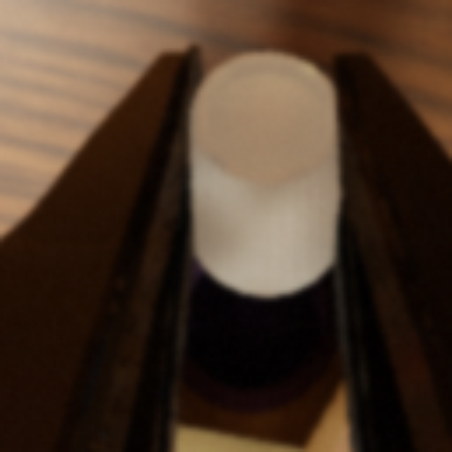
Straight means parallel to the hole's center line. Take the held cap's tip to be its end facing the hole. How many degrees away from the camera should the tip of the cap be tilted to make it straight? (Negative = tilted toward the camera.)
5°
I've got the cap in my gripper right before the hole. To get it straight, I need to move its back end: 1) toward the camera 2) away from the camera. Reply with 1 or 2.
1
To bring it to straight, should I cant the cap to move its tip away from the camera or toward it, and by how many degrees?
Tip away from the camera, 5°
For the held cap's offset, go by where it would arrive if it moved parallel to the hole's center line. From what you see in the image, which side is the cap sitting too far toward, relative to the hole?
The right
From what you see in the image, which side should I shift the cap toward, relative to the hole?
The left
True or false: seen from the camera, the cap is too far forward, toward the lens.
False
